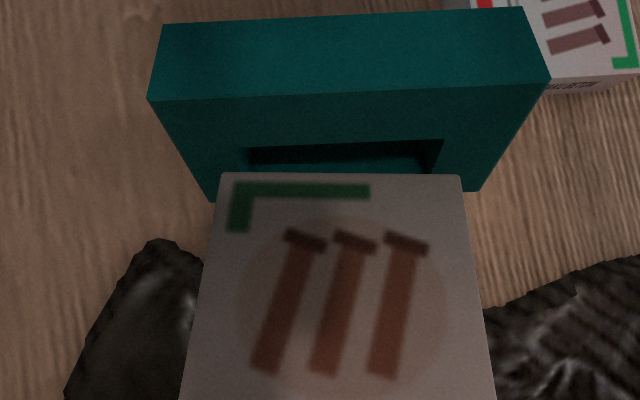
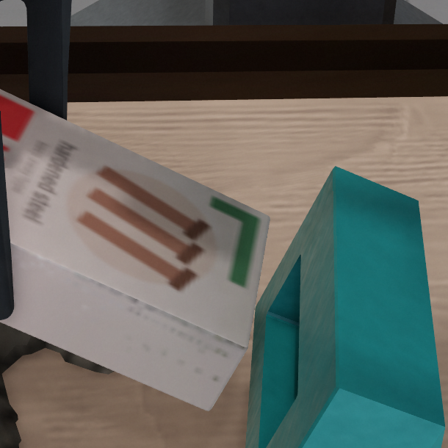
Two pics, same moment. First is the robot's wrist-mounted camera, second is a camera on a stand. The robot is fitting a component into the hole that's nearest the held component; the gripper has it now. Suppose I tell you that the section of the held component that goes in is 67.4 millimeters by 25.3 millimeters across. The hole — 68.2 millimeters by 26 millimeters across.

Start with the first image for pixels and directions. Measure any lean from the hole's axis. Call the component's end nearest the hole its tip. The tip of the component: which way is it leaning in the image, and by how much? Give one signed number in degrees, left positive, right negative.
-3°
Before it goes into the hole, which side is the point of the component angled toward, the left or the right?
It's angled toward the right.
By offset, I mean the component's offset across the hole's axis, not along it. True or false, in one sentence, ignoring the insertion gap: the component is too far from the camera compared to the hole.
False, it is not too far from the camera.
